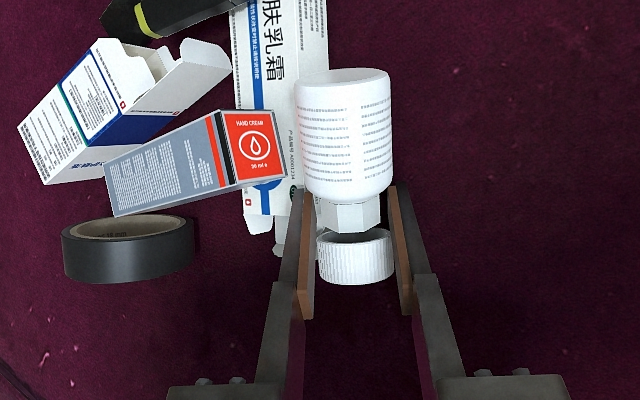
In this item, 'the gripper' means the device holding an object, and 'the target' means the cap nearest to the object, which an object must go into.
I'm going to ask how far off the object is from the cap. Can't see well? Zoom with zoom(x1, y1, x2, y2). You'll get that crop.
zoom(230, 0, 530, 300)
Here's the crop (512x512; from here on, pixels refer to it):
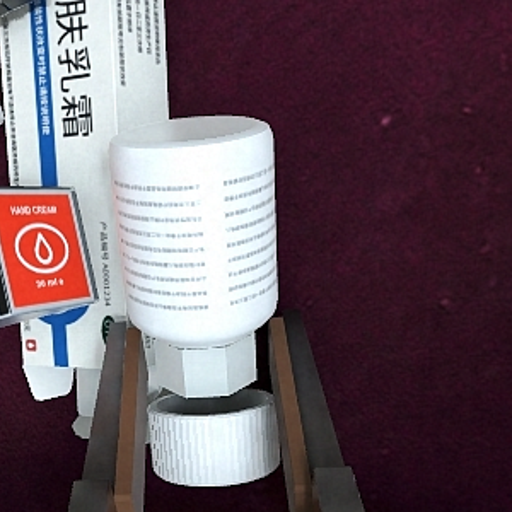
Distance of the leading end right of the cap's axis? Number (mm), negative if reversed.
-0.5
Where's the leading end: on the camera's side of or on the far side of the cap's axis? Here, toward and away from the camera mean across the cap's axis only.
far side
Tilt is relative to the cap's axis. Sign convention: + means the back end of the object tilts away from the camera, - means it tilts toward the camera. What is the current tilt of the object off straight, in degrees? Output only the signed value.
-17
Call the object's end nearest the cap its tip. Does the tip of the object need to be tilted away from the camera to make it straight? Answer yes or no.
no
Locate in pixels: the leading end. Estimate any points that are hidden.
(207, 373)
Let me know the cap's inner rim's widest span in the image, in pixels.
112
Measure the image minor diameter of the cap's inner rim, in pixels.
25
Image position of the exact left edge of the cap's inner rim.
(155, 404)
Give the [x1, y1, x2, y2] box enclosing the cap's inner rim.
[155, 388, 267, 414]
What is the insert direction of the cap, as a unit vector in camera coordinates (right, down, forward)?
[0.09, 0.99, 0.14]
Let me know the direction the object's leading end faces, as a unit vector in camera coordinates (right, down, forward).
[0.10, 0.90, 0.42]
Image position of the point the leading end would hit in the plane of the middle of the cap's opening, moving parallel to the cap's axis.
(208, 397)
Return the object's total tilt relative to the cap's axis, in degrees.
17
